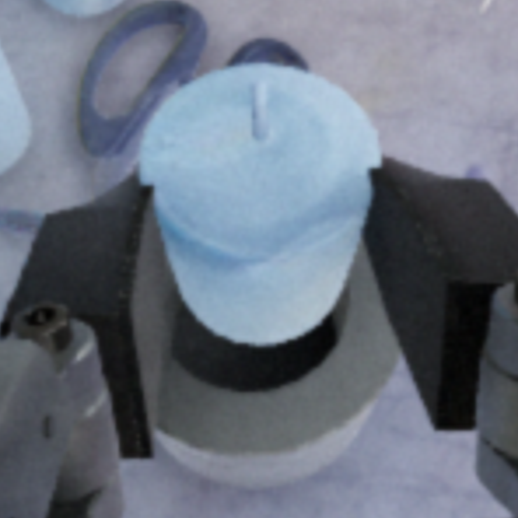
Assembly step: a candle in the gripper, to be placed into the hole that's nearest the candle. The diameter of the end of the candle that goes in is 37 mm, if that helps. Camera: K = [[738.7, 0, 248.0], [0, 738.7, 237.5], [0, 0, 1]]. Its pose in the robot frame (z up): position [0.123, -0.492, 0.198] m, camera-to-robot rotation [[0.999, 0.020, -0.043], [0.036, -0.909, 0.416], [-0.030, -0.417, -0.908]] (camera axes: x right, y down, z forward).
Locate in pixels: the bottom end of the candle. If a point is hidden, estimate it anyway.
(260, 271)
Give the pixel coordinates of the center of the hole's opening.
(249, 293)
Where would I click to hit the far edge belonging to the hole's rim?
(244, 204)
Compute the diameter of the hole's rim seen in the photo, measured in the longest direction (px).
199
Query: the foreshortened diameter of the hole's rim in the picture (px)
186
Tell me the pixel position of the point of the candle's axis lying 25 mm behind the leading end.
(259, 205)
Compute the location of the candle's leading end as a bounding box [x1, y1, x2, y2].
[179, 202, 342, 347]
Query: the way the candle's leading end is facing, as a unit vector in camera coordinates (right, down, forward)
[0.02, 0.50, 0.87]
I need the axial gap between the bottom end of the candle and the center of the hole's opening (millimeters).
3.6
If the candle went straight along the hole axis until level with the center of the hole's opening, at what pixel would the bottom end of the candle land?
(260, 277)
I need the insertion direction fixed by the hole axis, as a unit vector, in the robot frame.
[0.00, 0.00, -1.00]
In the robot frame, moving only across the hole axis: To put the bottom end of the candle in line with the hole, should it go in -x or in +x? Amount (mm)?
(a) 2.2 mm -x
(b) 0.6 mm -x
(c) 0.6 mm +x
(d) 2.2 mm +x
a
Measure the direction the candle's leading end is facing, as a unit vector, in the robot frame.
[-0.01, -0.09, -1.00]
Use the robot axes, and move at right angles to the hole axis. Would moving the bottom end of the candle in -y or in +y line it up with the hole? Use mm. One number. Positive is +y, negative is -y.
-3.5
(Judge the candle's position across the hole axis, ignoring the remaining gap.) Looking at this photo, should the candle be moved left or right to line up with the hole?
It should be moved left.
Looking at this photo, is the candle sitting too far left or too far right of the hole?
It's sitting too far right.
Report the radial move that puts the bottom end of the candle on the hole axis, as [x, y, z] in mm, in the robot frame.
[-2.2, -3.5, 0.0]
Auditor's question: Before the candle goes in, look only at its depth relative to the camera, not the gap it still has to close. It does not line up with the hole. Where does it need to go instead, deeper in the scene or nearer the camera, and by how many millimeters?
Nearer the camera, 3.3 mm
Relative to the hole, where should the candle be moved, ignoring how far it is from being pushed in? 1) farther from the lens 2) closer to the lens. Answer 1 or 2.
2
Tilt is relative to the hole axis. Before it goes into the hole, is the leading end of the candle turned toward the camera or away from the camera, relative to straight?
toward
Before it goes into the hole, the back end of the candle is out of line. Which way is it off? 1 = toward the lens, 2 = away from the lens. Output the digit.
2
